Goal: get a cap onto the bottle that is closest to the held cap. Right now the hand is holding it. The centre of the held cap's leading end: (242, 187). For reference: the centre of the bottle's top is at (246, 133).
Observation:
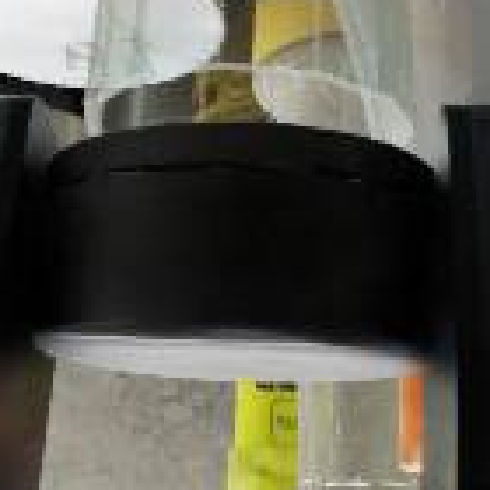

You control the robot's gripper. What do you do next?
It's lined up and straight, so slide it straight on.
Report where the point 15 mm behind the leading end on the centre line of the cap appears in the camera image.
(234, 333)
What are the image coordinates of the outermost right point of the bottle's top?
(412, 139)
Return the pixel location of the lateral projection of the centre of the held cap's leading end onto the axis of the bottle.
(243, 186)
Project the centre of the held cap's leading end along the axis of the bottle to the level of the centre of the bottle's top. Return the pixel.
(245, 133)
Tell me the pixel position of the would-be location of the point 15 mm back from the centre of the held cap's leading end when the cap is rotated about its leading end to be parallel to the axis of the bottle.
(232, 333)
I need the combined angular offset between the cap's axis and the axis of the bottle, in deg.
0.7 degrees
